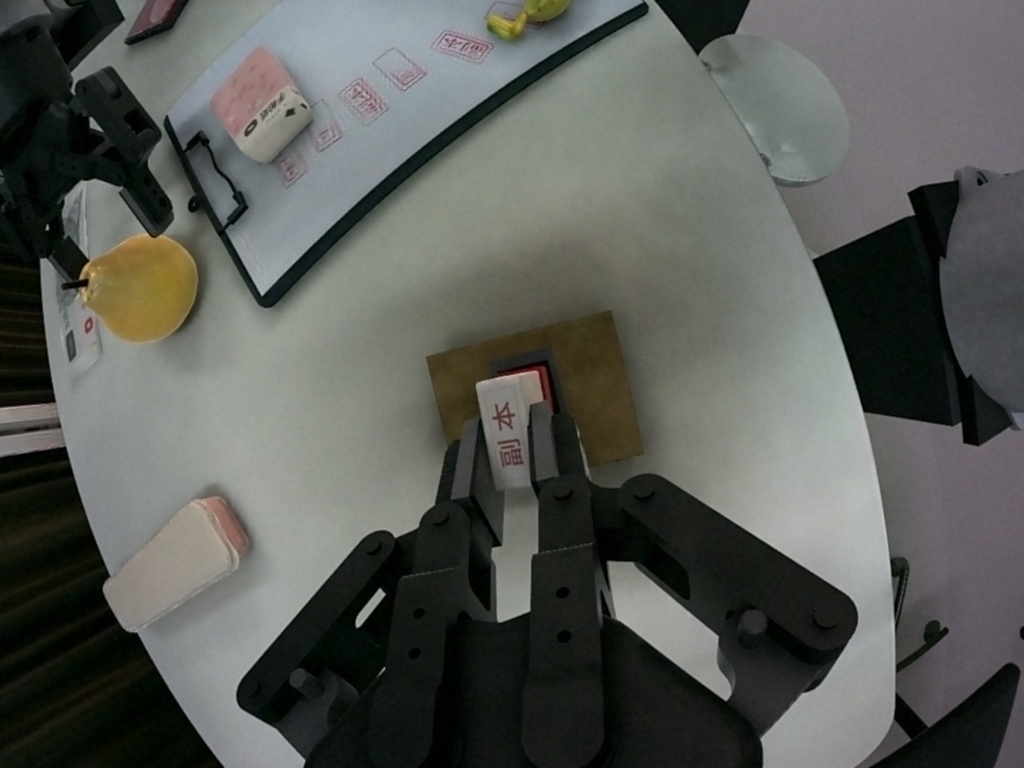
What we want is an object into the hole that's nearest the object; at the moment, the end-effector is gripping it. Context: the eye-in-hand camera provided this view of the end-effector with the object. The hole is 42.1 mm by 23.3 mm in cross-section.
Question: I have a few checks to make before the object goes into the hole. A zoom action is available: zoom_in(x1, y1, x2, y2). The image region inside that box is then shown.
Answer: zoom_in(400, 320, 600, 520)
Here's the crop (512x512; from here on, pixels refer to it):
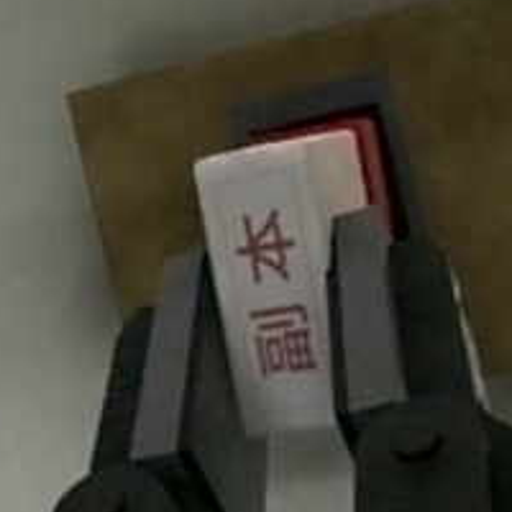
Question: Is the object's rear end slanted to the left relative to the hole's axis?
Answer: yes
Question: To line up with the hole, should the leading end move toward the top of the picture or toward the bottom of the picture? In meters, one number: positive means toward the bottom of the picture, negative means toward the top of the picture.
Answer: 0.0003
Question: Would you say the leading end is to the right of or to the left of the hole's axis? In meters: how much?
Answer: 0.0001 m right
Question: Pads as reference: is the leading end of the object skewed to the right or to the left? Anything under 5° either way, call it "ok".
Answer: ok
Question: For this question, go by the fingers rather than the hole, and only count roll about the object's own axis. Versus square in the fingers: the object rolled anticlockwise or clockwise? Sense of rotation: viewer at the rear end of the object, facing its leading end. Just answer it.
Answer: clockwise
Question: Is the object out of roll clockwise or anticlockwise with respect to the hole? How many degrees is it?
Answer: 3° clockwise
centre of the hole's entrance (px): (341, 235)
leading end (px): (339, 237)
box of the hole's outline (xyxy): [246, 99, 435, 368]
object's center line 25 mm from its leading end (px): (319, 254)
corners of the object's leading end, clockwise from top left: (266, 137), (372, 118), (411, 336), (306, 352)
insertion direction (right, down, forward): [0.12, -0.03, 0.99]
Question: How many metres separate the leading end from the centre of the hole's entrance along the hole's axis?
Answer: Hard to tell when looking along the axis: probably 0.0000 to 0.0120 m. A side view would settle it.
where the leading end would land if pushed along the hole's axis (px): (341, 234)
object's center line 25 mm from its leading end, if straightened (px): (325, 253)
